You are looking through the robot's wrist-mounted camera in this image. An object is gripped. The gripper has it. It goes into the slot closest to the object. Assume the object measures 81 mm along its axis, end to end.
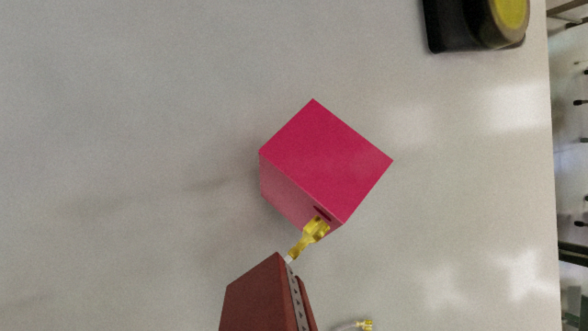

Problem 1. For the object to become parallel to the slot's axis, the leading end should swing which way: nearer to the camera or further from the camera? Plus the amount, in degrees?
9.3 degrees nearer
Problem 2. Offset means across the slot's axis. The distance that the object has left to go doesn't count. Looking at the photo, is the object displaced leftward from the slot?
No
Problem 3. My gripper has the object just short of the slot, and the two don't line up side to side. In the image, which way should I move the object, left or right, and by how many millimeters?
Left, 2 mm
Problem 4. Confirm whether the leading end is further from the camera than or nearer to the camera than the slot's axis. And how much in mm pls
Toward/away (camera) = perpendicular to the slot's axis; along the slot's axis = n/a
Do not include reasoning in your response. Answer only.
0 mm
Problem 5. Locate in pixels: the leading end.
(323, 220)
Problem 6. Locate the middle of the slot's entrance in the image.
(322, 213)
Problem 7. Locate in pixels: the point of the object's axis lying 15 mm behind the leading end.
(298, 251)
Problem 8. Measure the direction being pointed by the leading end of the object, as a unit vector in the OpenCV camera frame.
[0.64, -0.60, 0.48]
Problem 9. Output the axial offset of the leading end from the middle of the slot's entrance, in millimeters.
2
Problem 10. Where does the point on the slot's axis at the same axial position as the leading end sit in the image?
(319, 216)
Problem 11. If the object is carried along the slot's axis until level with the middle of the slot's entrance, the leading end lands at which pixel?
(326, 217)
